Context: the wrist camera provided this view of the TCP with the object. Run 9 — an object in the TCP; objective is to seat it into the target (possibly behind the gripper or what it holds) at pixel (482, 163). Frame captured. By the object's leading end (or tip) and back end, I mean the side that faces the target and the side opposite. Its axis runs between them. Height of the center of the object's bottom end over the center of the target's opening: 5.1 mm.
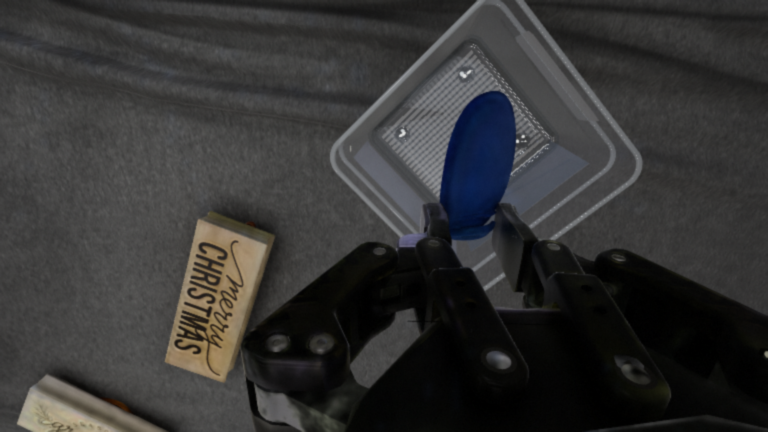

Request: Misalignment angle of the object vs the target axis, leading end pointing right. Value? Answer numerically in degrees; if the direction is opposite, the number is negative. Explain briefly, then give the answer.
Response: Leading end at (476, 171)
10 mm back along its center line: (482, 179)
If it were straight, that would be at (480, 177)
The difference has a component of 1.7 px right
At about 2.54 px/mm, that's 1.7 / 2.54 = 0.7 mm
Its back end leans asin(0.7 / 10) = 4° that way, so its leading end points left
Answer: -4
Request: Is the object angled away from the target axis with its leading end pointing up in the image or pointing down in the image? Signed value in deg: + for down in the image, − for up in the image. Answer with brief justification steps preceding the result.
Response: Leading end at (476, 171)
10 mm back along its center line: (482, 179)
If it were straight, that would be at (480, 177)
The difference has a component of 2.6 px down in the image
At about 2.45 px/mm, that's 2.6 / 2.45 = 1.1 mm
Its back end leans asin(1.1 / 10) = 6° that way, so its leading end points up in the image
Answer: -6
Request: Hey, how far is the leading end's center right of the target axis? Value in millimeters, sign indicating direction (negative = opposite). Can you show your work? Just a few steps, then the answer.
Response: Leading end at (476, 171), target at (482, 163)
Gap along the axis ≈ 5.1 mm
Pushed straight in, it lands at (475, 168)
Its miss has a component of 7.4 px left
Scale that way ≈ 2.34 px/mm
Offset = 7.4 / 2.34 = 3.2 mm
Answer: -3.2
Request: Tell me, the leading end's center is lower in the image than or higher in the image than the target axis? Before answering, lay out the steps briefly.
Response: Leading end at (476, 171), target at (482, 163)
Gap along the axis ≈ 5.1 mm
Pushed straight in, it lands at (475, 168)
Its miss has a component of 5.2 px down in the image
Scale that way ≈ 2.28 px/mm
Offset = 5.2 / 2.28 = 2.3 mm
Answer: Lower
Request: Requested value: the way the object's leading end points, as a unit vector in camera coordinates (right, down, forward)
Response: [0.00, -0.44, 0.90]
